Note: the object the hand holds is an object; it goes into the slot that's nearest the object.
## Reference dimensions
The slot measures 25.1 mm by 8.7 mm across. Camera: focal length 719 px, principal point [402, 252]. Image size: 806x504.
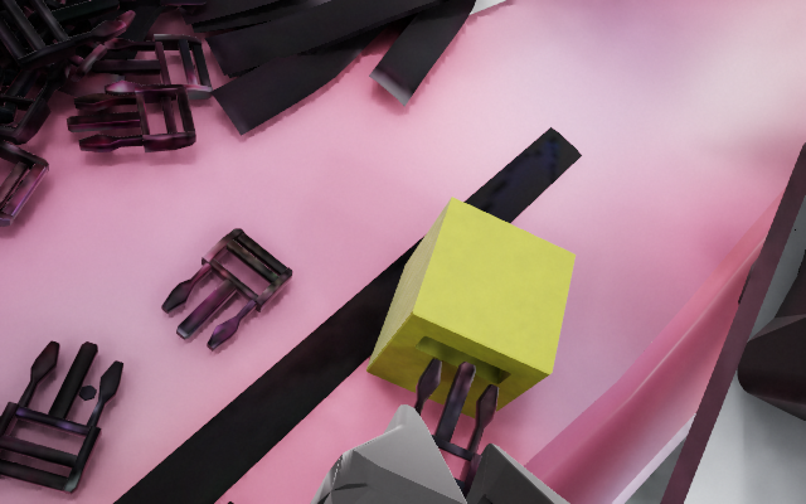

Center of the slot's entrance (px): [462, 360]
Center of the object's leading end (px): [468, 364]
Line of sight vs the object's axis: 79°
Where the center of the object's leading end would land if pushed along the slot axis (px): [470, 360]
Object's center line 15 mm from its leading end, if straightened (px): [454, 416]
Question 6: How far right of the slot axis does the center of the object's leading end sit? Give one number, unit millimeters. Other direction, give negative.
1.8
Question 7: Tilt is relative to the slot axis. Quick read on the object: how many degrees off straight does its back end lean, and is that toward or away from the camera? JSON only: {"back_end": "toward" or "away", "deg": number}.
{"back_end": "away", "deg": 16}
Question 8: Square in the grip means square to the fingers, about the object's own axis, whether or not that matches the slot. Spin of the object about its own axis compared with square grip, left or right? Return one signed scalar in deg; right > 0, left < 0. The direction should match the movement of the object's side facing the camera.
0
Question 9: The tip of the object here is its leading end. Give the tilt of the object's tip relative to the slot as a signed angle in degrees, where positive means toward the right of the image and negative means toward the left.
+5°
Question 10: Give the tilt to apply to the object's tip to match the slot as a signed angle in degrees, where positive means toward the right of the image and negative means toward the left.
-5°
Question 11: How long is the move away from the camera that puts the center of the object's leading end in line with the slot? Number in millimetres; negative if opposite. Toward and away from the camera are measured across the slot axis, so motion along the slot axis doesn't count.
1.5
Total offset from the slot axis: 2.4 mm
